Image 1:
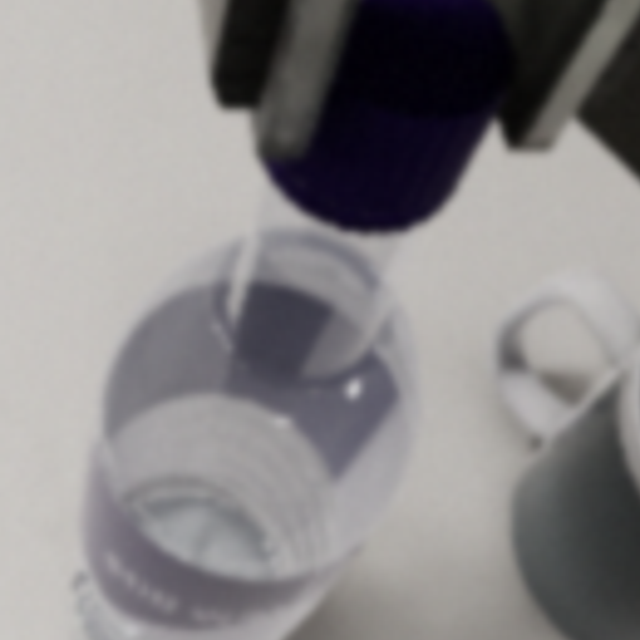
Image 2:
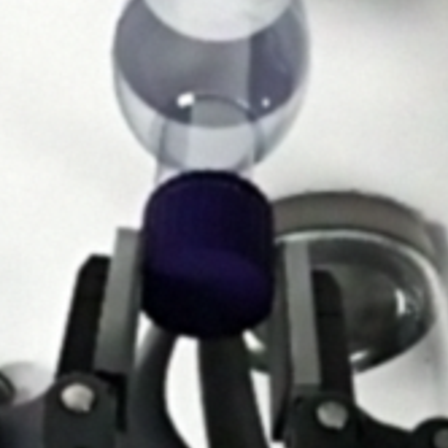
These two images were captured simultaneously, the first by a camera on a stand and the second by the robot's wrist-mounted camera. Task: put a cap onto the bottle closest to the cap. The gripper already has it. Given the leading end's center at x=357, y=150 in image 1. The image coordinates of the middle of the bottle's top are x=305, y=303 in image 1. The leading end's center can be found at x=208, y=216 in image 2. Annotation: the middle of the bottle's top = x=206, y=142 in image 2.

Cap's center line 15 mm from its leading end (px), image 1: x=385, y=81
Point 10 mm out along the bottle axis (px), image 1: x=318, y=272
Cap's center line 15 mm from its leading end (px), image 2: x=206, y=264
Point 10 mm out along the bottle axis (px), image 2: x=205, y=166
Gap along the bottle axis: 34.4 mm
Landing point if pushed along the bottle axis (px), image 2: x=213, y=125
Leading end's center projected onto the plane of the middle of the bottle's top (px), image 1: x=306, y=273
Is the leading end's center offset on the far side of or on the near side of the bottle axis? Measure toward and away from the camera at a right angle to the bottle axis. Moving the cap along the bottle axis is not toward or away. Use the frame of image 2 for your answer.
Near side
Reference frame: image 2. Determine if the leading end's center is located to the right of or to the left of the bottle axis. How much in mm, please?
1.4 mm right
